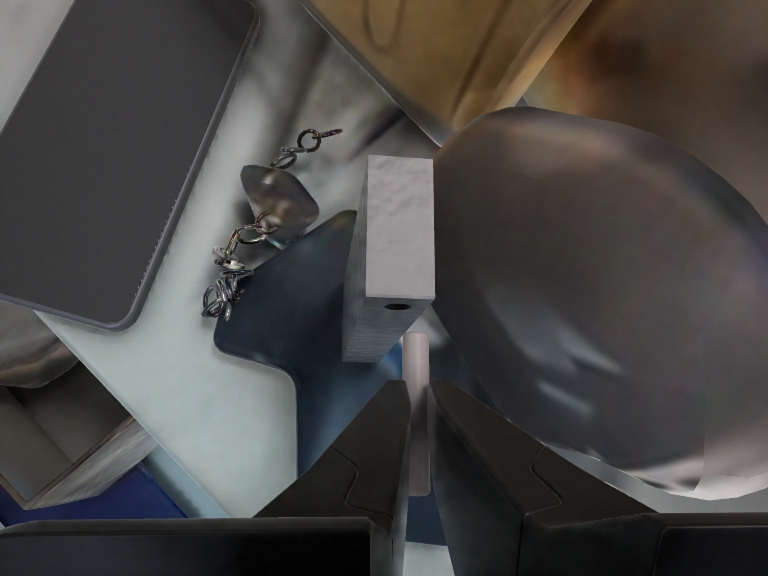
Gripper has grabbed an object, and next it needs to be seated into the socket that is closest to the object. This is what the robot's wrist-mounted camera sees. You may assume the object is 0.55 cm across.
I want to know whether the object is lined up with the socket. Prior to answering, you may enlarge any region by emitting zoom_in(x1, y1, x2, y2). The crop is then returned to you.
zoom_in(320, 270, 540, 490)
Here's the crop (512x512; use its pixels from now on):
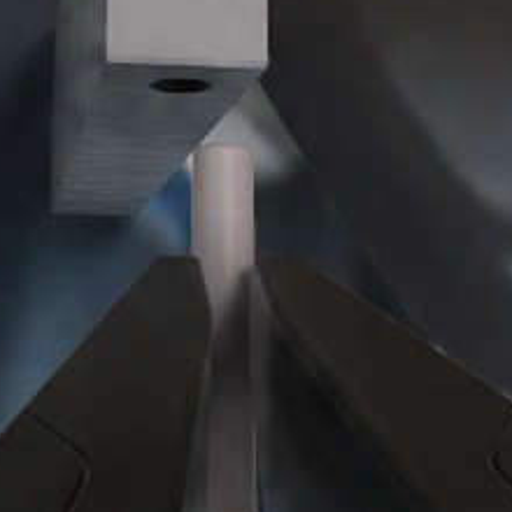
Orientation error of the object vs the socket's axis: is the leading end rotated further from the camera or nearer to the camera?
nearer
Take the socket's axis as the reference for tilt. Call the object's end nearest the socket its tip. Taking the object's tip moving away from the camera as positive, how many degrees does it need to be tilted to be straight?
4°
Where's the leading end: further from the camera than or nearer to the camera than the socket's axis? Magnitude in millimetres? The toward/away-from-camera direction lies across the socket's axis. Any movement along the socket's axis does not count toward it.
nearer, 2 mm
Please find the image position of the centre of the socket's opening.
[181, 86]
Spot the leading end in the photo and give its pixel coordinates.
[222, 145]
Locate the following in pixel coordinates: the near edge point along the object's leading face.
[223, 141]
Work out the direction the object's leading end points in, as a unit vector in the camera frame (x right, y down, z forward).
[0.01, -0.98, 0.19]
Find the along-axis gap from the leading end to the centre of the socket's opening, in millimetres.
6 mm
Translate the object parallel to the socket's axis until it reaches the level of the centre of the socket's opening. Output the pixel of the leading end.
[222, 80]
